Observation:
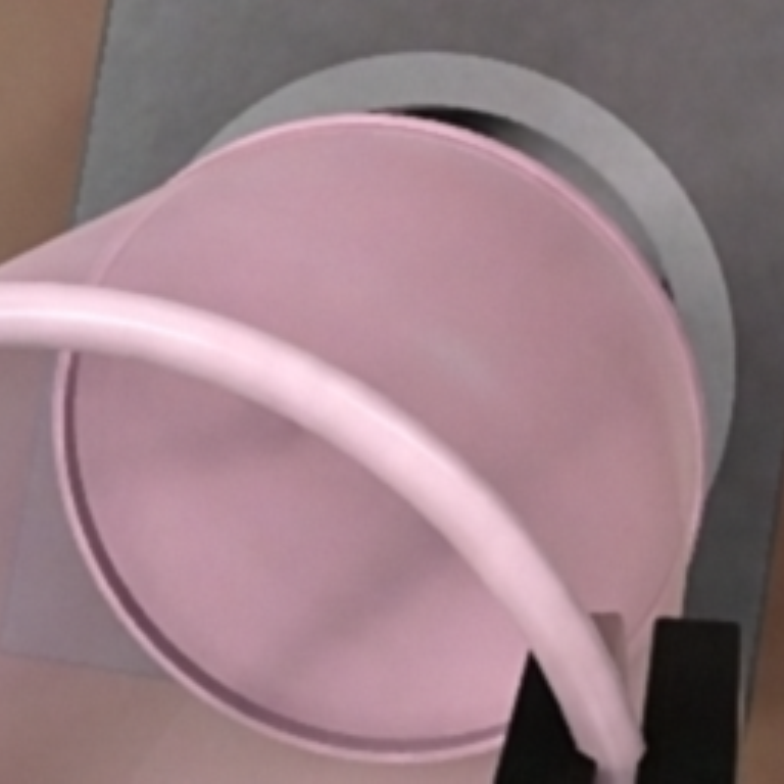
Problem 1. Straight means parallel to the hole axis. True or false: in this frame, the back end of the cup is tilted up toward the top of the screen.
False
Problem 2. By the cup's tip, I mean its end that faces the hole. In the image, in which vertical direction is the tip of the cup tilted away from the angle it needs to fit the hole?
Up
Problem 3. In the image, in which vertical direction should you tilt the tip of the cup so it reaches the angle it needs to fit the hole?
Down
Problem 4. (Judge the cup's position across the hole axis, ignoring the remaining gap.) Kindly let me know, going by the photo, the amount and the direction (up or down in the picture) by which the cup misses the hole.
Down, 1.4 mm
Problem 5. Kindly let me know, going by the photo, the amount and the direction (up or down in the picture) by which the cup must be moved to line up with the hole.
Up, 1.4 mm
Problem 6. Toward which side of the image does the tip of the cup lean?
Right
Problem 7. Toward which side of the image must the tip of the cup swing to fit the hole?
Left
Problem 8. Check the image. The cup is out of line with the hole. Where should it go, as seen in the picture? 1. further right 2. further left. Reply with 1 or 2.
2
